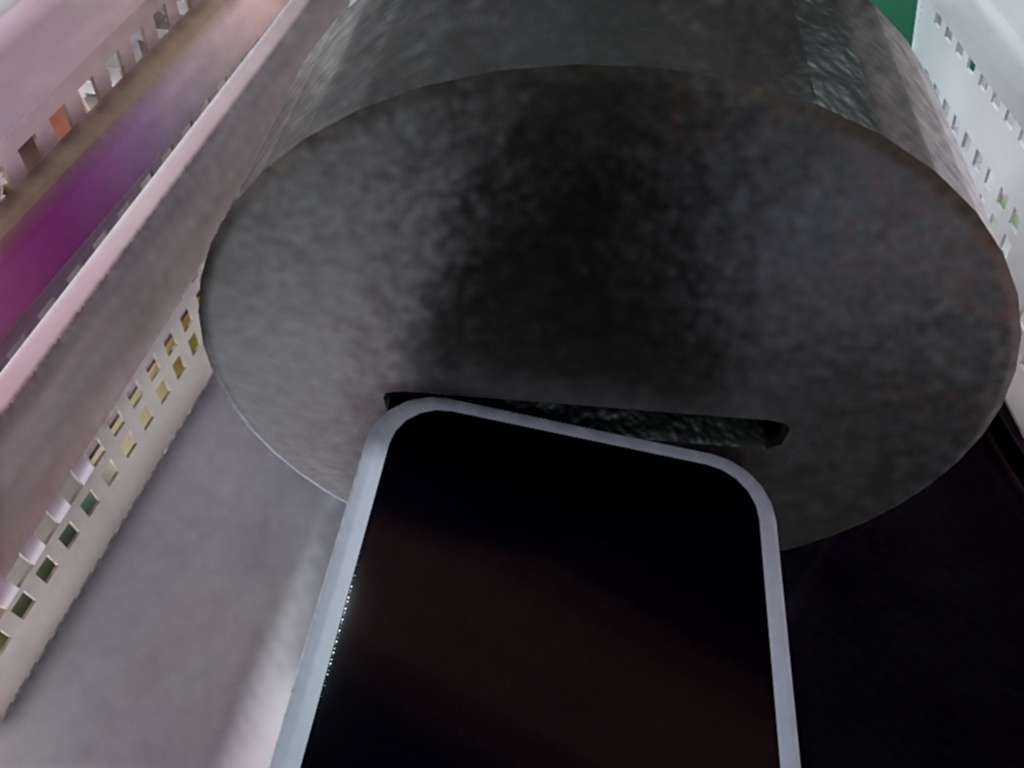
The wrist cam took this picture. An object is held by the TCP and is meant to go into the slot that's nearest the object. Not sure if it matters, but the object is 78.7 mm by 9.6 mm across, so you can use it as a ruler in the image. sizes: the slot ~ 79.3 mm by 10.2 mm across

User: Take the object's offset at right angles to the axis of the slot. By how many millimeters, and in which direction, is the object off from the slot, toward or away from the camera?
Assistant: 2.0 mm away from the camera
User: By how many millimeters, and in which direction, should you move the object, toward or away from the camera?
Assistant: 2.0 mm toward the camera
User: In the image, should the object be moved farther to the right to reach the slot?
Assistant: Yes
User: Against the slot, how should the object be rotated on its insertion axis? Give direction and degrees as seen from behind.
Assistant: Anticlockwise 10.9°
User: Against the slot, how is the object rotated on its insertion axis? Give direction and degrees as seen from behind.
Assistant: Clockwise 10.9°
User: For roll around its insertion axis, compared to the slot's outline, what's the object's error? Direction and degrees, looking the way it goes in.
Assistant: Clockwise 10.9°
